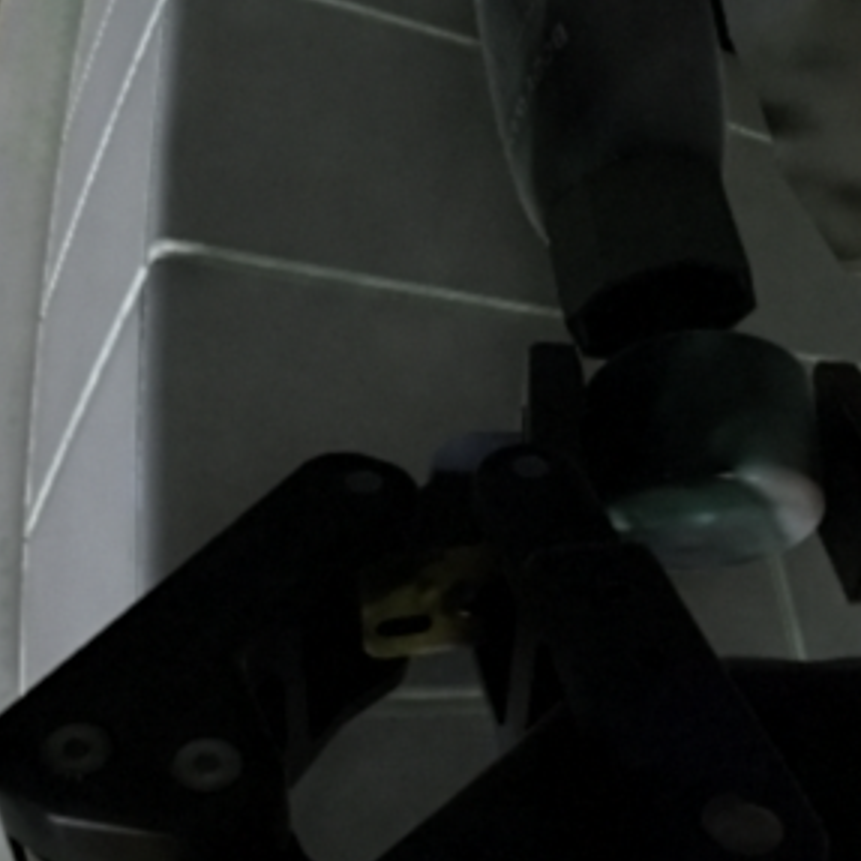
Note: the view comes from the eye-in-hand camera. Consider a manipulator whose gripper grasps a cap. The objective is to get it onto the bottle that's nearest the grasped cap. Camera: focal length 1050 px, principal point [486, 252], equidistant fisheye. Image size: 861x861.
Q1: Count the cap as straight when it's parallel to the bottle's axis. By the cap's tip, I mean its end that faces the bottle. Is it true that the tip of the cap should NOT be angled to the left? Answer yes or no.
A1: no
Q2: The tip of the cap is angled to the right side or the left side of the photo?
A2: It is angled to the right side.
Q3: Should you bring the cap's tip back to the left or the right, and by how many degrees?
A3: The left, 9°
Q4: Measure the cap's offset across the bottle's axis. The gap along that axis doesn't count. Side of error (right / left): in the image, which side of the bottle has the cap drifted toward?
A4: Right
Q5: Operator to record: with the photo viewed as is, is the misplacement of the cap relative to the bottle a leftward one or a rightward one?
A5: Rightward
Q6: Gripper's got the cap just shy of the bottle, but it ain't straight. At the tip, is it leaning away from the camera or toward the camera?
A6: Away
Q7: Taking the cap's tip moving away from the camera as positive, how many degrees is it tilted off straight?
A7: 7°
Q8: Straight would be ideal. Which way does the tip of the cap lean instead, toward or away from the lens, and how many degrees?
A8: Away from the lens, 7°
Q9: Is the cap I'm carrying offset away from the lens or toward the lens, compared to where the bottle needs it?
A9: It's offset away from the lens.
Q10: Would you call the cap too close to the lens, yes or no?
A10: No
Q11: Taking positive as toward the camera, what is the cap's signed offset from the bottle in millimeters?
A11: -5.4 mm
